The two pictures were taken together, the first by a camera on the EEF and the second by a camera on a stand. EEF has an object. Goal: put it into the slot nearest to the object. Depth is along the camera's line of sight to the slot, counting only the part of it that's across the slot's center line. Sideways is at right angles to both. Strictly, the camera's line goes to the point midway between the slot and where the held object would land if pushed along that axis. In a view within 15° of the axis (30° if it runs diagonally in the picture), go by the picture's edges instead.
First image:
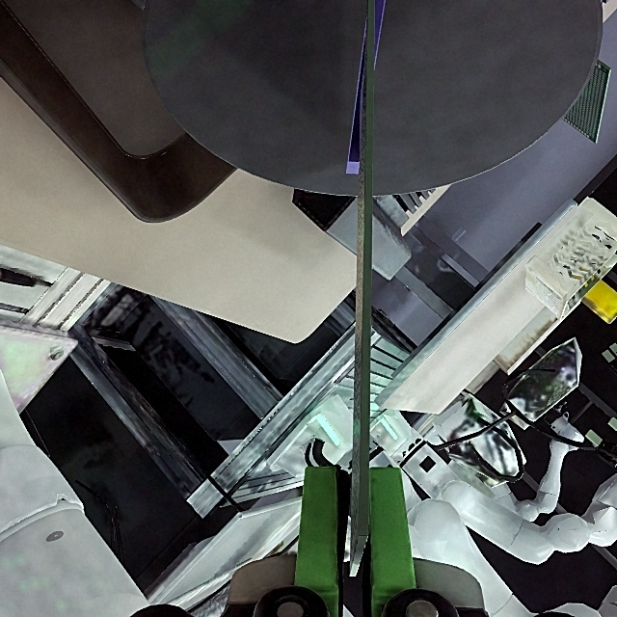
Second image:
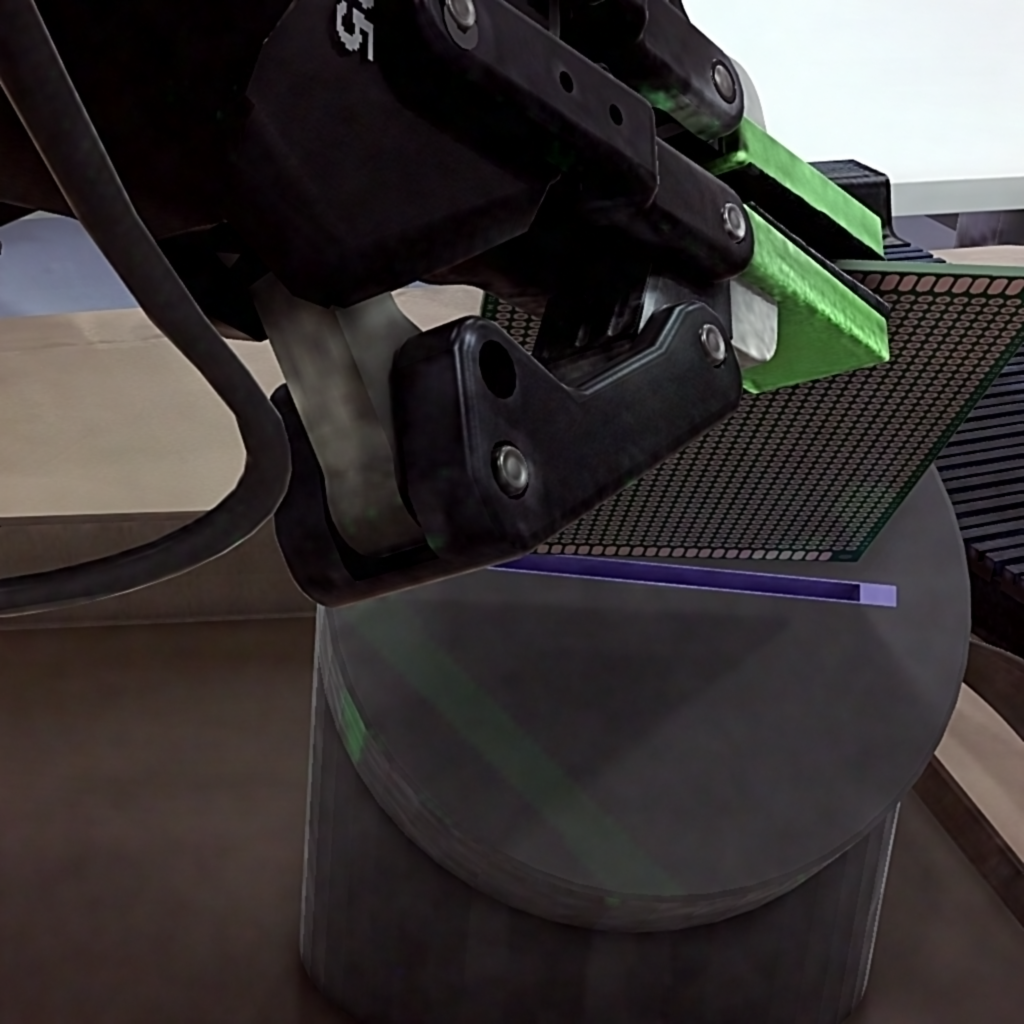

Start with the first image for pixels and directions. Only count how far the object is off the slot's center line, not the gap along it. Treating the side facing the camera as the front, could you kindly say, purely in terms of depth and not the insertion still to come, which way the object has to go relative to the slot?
Toward the back
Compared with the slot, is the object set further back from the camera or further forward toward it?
Further forward
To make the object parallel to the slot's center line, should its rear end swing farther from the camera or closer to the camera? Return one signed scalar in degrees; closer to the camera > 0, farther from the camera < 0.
-2
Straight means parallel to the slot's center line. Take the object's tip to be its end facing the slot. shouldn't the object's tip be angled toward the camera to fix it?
yes
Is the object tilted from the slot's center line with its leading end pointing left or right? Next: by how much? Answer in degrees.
0°
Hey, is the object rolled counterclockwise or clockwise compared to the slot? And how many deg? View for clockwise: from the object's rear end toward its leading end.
4° counterclockwise
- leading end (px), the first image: [365, 103]
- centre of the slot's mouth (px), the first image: [365, 77]
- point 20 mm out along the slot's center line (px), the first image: [365, 134]
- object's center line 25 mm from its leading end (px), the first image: [363, 177]
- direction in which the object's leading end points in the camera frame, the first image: [0.05, -0.91, 0.42]
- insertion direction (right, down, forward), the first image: [0.04, -0.92, 0.40]
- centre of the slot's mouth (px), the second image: [653, 573]
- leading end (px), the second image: [648, 553]
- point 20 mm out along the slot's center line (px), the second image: [673, 538]
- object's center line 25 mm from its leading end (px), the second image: [670, 507]
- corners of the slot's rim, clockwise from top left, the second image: [442, 544], [860, 584], [860, 601], [441, 562]
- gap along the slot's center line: 11.7 mm
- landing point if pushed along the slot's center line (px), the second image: [637, 573]
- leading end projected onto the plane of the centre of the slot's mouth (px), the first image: [365, 70]
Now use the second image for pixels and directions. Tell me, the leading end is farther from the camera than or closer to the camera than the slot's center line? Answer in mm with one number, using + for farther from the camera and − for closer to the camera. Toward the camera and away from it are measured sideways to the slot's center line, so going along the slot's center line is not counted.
-1.6
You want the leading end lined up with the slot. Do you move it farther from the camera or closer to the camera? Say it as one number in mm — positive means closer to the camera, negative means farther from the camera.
-1.6
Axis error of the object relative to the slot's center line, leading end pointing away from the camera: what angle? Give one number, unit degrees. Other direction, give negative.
1
